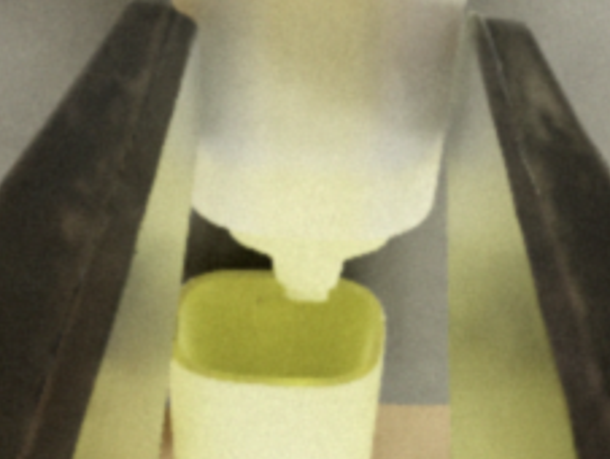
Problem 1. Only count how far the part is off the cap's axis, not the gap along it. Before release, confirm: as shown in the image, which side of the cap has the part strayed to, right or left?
Right
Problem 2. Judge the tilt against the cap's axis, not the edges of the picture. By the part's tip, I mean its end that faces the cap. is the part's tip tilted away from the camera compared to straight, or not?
yes
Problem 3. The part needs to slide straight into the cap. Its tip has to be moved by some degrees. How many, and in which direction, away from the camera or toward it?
8.1 degrees, toward the camera.
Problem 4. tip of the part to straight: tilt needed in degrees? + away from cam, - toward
-8.1°
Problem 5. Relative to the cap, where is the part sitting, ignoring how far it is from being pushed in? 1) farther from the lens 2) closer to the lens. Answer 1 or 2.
1
